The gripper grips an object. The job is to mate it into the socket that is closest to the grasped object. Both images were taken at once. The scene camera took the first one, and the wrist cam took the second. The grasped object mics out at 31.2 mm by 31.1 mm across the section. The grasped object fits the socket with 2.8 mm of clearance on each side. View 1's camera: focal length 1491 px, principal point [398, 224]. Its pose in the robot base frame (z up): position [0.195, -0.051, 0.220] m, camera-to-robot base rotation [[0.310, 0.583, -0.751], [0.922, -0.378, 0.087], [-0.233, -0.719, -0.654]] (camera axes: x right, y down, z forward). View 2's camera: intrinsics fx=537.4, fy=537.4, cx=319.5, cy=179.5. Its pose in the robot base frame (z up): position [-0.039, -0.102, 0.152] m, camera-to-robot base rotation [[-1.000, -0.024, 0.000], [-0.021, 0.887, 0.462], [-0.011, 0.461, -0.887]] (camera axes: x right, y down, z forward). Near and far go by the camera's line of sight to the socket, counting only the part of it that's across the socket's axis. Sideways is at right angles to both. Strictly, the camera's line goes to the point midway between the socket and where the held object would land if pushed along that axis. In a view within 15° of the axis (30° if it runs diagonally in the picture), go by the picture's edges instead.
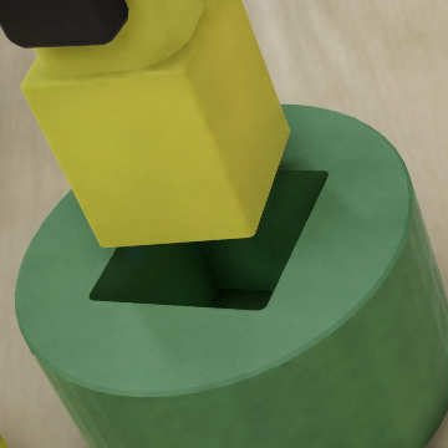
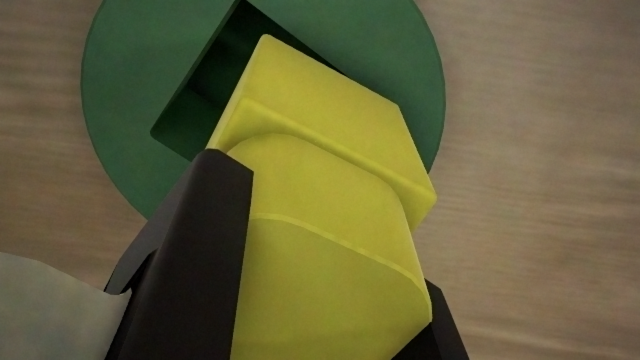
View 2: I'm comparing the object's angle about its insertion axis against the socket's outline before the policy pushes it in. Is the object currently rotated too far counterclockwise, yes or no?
Yes.
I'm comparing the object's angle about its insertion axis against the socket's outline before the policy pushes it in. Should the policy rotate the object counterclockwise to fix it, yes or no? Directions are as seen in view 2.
No.
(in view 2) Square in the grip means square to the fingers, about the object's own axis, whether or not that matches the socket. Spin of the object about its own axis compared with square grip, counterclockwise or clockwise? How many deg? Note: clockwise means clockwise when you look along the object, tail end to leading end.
8° counterclockwise
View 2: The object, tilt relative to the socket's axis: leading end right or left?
left
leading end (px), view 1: [197, 188]
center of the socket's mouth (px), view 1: [210, 234]
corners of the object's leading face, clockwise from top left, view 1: [146, 143], [292, 129], [254, 238], [98, 249]
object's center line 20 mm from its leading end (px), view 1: [162, 105]
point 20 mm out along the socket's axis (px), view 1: [175, 155]
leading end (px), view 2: [297, 134]
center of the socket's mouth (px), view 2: [263, 119]
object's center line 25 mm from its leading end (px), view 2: [294, 192]
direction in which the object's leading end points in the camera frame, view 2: [-0.02, -0.46, 0.89]
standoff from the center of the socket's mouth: 5.5 mm
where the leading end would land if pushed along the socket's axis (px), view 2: [298, 124]
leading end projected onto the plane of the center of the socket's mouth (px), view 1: [207, 209]
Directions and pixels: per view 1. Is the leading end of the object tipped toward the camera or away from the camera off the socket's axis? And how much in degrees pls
2° toward
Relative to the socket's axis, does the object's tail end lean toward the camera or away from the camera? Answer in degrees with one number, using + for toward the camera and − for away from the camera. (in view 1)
-2
